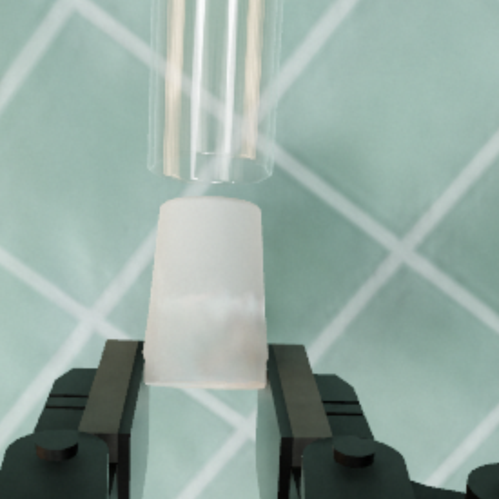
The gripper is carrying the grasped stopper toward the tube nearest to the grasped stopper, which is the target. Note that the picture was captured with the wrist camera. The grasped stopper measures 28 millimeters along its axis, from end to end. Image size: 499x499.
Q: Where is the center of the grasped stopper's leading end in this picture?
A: (210, 206)
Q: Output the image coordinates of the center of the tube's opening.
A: (210, 169)
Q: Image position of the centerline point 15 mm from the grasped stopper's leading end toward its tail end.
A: (207, 301)
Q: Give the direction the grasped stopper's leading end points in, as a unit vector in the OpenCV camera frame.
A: [0.03, -0.98, 0.19]
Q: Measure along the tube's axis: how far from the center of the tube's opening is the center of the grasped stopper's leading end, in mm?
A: 5.2 mm
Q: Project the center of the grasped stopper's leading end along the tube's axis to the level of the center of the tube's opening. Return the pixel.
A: (212, 174)
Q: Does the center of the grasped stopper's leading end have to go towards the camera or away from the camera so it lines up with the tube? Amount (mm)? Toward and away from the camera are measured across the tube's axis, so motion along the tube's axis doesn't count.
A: 3.1 mm away
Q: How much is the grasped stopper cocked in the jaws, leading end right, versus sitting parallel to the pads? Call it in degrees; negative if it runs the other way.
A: 0
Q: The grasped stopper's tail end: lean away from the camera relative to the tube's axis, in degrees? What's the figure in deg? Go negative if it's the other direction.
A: -29
